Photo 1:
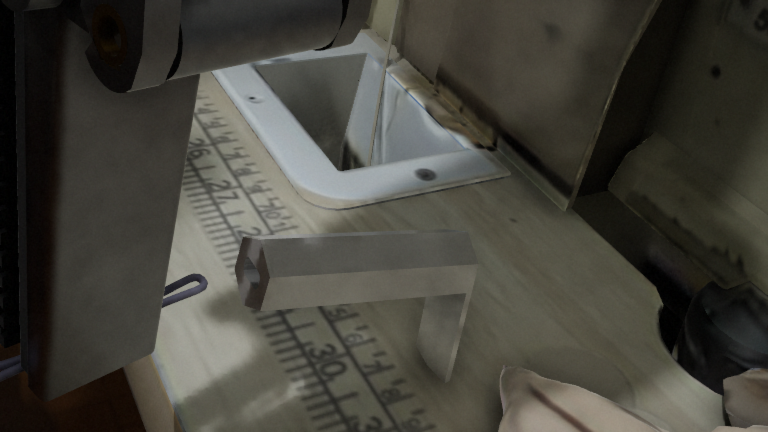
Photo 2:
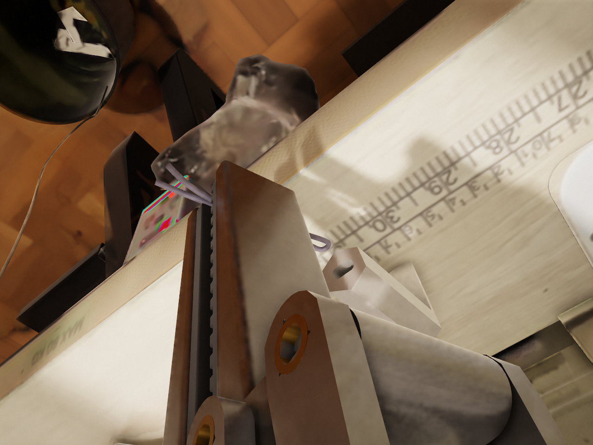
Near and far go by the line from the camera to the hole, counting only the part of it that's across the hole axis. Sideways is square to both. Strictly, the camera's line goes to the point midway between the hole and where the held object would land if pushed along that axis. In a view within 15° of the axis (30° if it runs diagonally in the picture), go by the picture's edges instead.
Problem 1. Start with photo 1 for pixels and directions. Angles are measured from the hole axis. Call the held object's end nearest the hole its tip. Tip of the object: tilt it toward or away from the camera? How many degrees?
Toward, 11°
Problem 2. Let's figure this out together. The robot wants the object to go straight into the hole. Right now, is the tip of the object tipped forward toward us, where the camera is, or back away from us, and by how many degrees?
Back away from us, 11 degrees.
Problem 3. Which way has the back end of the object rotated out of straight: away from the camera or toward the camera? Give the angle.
Toward the camera, 11°
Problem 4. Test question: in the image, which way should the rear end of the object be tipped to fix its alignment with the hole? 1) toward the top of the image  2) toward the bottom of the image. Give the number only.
1
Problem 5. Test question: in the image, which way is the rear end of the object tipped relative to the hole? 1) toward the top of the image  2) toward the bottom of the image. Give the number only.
2
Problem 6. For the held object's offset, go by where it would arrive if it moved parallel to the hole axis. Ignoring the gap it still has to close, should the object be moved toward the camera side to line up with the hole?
Yes
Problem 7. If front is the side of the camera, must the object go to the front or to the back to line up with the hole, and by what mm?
To the front, 2.7 mm.
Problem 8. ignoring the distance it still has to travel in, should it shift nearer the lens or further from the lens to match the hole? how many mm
nearer the lens, 2.7 mm
